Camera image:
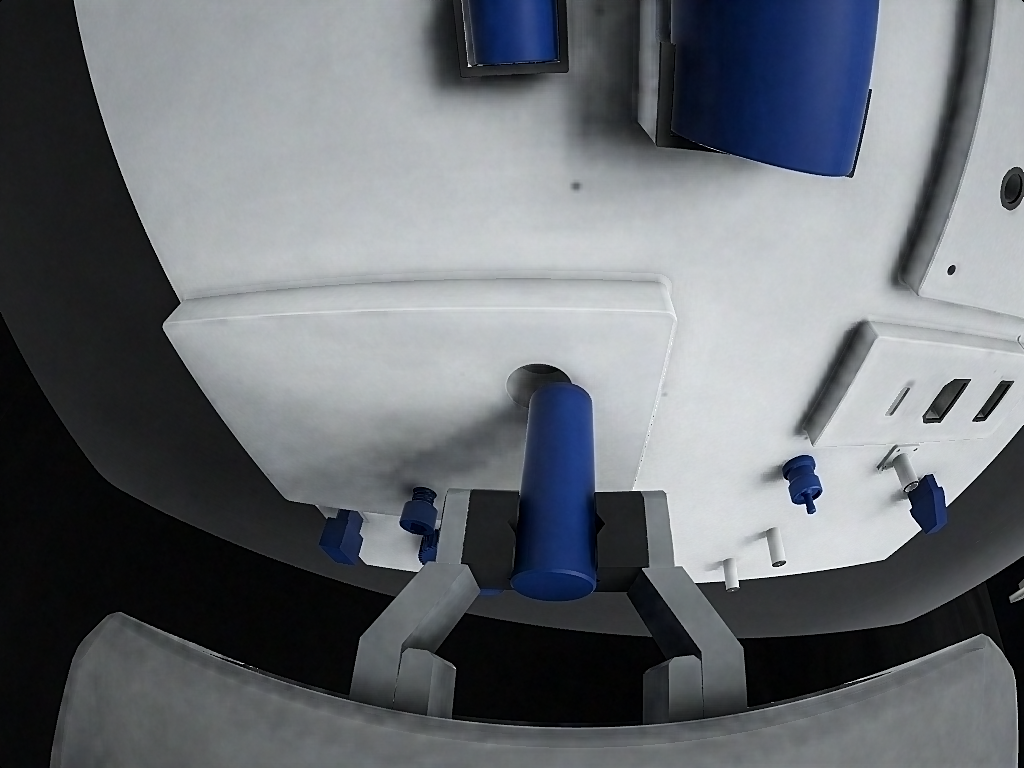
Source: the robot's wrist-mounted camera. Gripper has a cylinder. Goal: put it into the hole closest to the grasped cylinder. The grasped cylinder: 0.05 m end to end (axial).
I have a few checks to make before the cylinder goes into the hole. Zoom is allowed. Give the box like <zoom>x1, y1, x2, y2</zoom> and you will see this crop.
<zoom>420, 310, 750, 640</zoom>
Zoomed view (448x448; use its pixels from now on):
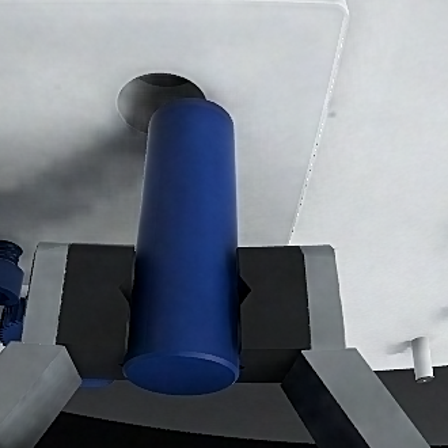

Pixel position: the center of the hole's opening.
[161, 106]

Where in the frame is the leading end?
[191, 127]

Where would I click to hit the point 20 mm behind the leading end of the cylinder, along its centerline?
[188, 211]

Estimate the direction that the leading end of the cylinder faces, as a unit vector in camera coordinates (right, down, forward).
[0.10, -0.67, 0.74]

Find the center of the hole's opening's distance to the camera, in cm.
11.3 cm

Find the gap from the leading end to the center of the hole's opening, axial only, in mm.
2

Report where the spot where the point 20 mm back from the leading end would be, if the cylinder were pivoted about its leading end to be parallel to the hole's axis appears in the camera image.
[188, 215]

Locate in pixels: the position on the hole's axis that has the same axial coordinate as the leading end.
[161, 113]

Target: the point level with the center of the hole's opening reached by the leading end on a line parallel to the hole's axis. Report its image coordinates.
[191, 120]

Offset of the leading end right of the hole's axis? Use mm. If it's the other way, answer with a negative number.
6

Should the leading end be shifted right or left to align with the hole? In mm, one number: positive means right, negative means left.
-6

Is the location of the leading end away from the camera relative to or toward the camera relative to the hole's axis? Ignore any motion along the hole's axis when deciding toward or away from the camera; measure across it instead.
away

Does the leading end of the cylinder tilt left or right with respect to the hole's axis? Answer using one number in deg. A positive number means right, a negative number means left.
0

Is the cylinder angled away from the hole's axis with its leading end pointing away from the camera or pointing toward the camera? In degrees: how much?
4° away

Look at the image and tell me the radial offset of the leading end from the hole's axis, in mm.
7
